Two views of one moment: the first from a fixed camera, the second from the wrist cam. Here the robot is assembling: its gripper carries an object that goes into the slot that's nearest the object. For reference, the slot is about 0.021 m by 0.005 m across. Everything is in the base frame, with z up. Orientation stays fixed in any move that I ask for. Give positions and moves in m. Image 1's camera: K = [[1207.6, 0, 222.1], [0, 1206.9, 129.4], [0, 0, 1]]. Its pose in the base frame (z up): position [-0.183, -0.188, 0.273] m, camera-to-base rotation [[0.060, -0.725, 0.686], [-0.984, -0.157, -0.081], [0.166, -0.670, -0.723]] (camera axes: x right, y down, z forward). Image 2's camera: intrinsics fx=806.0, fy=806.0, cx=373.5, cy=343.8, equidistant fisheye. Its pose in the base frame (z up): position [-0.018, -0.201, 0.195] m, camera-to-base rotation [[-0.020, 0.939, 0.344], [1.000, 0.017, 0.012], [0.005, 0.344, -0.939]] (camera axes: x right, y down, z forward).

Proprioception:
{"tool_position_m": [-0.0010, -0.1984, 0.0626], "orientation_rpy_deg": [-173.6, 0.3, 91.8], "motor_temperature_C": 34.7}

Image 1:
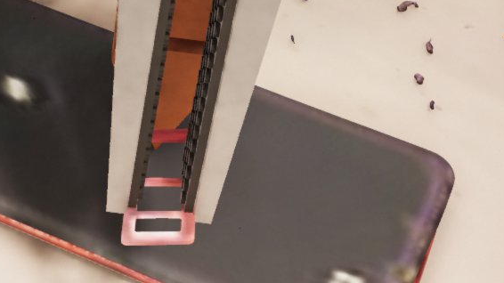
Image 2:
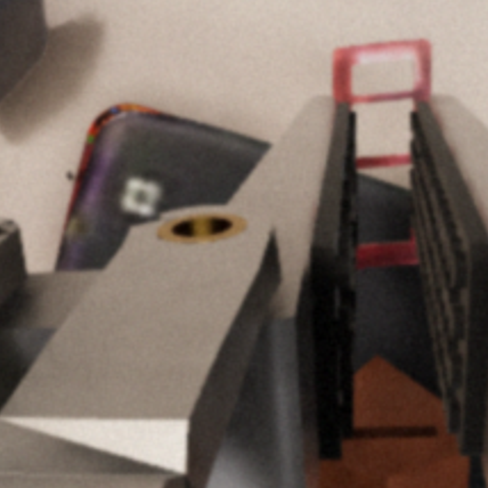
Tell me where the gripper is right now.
[-0.0010, -0.1984, 0.0626]
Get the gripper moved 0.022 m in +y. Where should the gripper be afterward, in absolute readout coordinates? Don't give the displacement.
[-0.0010, -0.1764, 0.0626]
